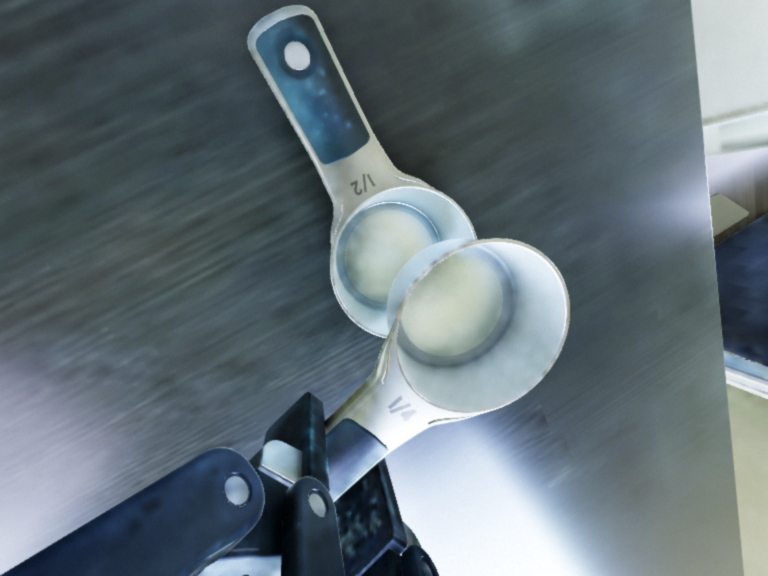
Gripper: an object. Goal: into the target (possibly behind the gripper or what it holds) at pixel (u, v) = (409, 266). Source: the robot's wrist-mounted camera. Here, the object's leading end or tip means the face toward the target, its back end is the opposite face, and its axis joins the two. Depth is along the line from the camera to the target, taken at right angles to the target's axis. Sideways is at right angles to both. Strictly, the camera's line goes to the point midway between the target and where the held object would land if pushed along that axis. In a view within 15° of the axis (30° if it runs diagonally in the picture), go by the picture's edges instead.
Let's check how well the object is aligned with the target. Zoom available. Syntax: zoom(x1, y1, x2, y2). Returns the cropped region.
zoom(270, 130, 610, 470)
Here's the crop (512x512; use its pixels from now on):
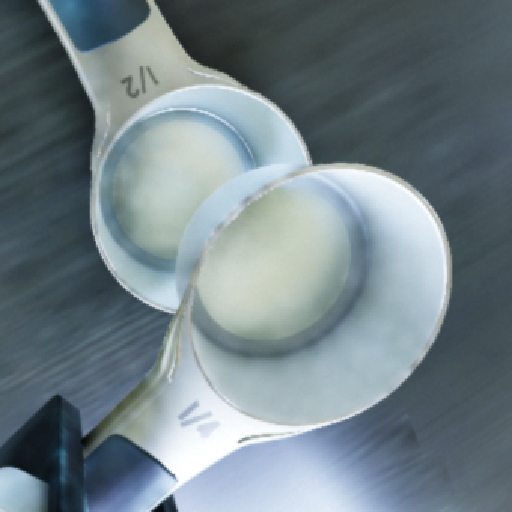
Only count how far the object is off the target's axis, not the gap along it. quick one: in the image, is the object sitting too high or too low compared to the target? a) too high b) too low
b
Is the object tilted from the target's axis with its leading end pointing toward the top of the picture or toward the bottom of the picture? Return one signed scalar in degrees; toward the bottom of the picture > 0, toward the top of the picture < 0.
-4
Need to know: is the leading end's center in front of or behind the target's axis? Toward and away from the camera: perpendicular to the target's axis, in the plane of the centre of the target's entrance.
Behind
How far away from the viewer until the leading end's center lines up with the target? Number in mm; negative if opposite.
-14
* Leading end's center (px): [274, 266]
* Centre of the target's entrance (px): [210, 206]
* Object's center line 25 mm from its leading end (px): [322, 306]
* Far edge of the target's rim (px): [295, 254]
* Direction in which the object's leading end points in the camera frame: [-0.17, -0.27, 0.95]
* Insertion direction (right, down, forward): [-0.23, -0.22, 0.95]
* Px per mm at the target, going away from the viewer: 3.0
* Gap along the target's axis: 26 mm
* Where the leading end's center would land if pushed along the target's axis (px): [237, 243]
